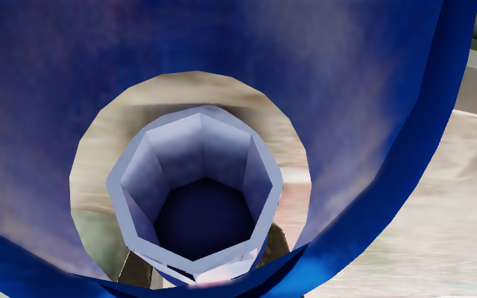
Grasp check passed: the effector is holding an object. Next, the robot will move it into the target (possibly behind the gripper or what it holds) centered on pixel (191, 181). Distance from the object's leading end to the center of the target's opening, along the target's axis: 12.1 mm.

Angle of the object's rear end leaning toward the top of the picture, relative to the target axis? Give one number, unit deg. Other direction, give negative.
-1
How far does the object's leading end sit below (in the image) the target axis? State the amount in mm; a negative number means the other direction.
-2.4
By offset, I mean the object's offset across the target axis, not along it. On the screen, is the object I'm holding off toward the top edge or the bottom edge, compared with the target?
top
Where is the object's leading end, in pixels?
(195, 184)
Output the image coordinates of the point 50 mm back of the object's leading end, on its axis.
(208, 244)
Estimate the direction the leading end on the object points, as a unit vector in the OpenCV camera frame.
[0.03, -0.30, -0.95]
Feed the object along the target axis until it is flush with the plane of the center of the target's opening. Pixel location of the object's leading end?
(190, 151)
